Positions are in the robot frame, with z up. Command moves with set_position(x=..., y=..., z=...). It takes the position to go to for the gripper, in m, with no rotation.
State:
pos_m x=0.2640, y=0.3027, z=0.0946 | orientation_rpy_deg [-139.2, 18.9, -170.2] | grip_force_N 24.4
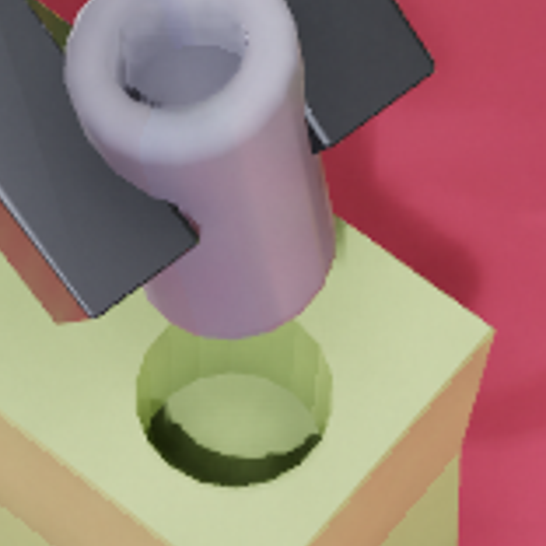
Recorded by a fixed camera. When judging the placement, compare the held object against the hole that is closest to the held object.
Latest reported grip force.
24.4 N
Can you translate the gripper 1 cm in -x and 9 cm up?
set_position(x=0.2540, y=0.3027, z=0.1846)
